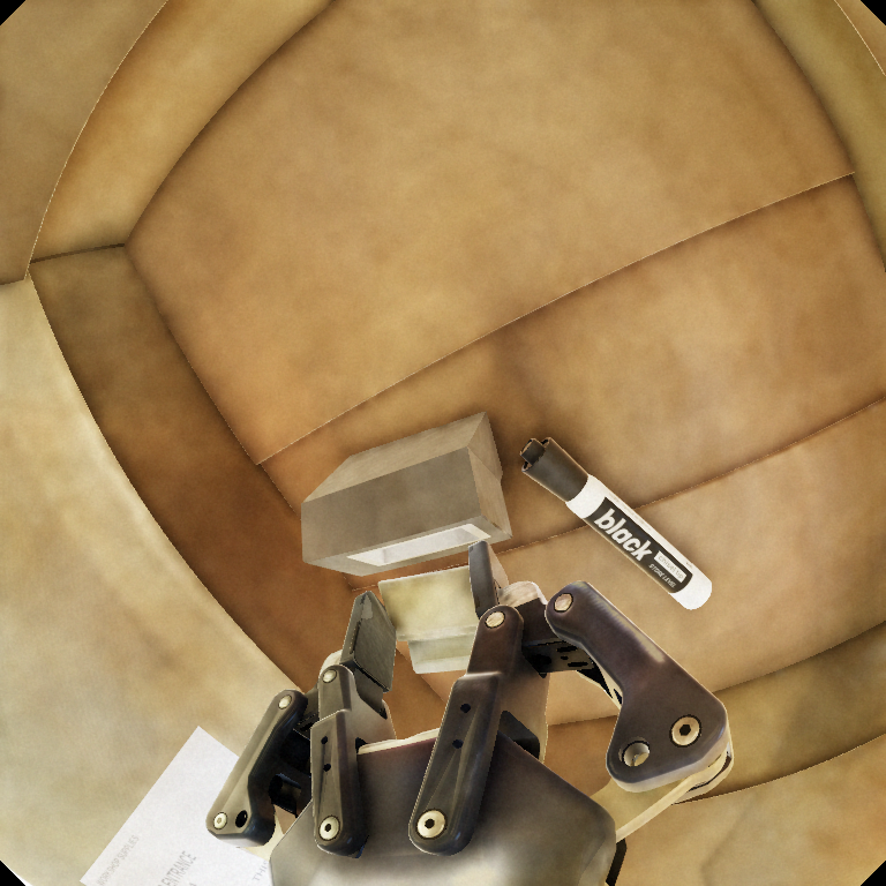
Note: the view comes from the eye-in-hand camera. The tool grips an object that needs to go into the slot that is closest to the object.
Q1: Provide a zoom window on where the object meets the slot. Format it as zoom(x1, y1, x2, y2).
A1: zoom(310, 480, 530, 700)
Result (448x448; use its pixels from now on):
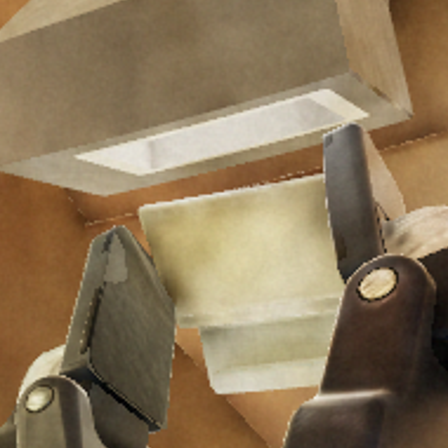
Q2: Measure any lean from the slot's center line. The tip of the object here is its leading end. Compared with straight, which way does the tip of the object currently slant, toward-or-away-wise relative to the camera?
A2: Toward the camera
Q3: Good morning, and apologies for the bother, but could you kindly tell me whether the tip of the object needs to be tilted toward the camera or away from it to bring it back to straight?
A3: Away
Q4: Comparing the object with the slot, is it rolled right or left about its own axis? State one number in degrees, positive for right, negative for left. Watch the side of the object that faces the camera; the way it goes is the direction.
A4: 1.8
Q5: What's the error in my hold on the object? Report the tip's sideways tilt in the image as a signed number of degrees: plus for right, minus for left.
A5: -2.4°
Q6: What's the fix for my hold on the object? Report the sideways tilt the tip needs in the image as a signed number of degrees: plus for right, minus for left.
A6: 2.4°
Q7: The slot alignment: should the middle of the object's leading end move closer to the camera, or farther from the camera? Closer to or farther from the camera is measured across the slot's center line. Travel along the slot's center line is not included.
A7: Closer
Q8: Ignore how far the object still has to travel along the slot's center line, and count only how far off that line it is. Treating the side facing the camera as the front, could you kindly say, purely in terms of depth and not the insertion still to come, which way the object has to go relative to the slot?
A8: Toward the front
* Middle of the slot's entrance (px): [221, 138]
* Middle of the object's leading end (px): [255, 185]
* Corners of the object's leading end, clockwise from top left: [135, 207], [178, 197], [373, 161], [349, 169]
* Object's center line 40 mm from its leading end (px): [296, 379]
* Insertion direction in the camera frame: [-0.16, -0.86, 0.48]
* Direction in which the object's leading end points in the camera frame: [-0.20, -0.94, 0.27]
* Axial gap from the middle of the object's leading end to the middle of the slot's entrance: 9.3 mm
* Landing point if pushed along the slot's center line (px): [248, 140]
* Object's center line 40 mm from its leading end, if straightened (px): [289, 387]
